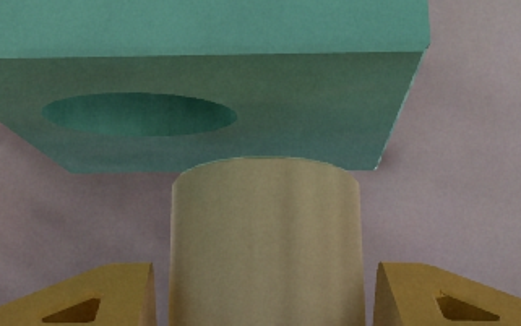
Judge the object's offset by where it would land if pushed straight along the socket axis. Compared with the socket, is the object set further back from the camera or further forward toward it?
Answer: Further back

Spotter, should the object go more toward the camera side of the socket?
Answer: Yes

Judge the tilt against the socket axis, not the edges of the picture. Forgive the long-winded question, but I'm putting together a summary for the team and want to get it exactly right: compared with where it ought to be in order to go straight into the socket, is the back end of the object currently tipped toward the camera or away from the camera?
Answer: Toward

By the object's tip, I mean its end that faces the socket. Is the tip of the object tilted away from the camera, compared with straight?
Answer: Yes

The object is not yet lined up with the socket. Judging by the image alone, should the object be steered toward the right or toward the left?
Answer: Toward the left

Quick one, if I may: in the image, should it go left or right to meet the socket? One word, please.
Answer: left

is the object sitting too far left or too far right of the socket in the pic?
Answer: too far right
